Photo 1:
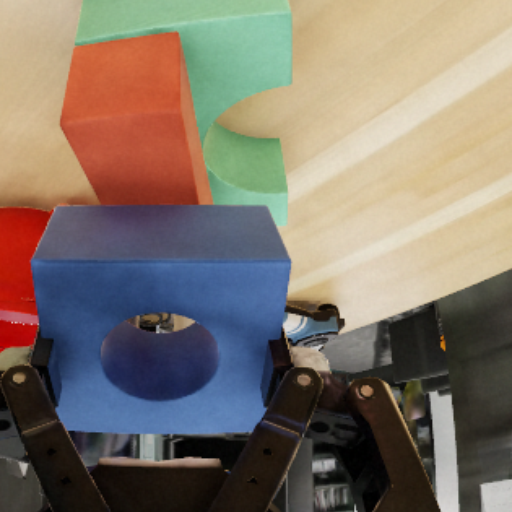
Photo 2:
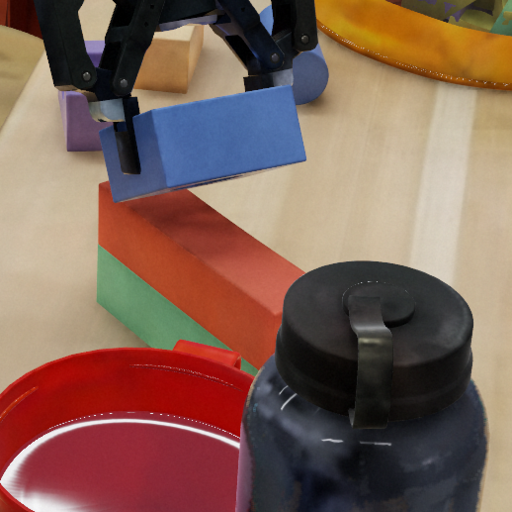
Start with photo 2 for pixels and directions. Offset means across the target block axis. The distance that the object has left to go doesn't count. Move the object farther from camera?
No
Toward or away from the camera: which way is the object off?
Away from the camera
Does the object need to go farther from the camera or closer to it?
Closer to the camera, by 5 mm.
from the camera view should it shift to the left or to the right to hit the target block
to the right
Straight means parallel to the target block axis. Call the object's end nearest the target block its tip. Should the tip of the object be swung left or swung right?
It should be swung left.
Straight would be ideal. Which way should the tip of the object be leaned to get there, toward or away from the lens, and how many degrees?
Away from the lens, 31°
